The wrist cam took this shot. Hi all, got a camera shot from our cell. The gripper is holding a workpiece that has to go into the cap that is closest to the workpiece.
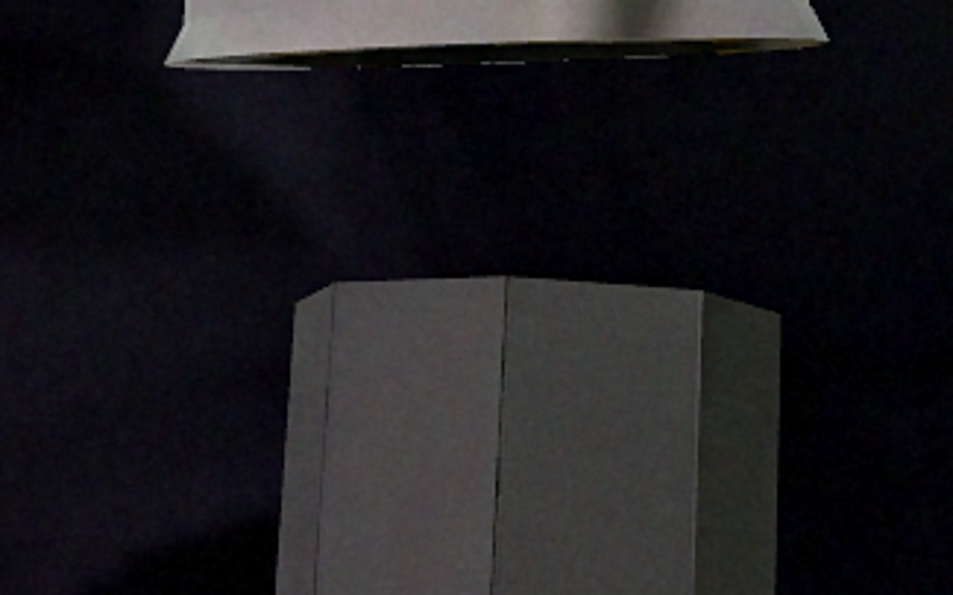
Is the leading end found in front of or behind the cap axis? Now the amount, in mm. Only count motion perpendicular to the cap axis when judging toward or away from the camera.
Can't tell exactly from this view: somewhere between 11.0 mm in front and 3.0 mm behind. I'd look again from closer, or from another side.
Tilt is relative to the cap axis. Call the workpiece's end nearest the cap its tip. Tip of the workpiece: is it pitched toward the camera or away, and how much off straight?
Away, 11°
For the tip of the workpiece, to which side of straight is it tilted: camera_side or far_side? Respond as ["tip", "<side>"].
["tip", "far_side"]
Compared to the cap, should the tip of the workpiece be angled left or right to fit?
Left.
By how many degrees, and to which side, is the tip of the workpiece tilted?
4° to the right
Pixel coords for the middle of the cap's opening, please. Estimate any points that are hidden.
(503, 54)
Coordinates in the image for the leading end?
(537, 305)
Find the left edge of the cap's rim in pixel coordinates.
(235, 63)
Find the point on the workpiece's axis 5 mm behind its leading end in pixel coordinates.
(532, 447)
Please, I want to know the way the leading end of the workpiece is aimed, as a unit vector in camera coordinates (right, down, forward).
[0.02, -0.96, 0.27]
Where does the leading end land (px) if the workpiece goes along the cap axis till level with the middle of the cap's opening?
(529, 54)
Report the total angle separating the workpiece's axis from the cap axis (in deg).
12
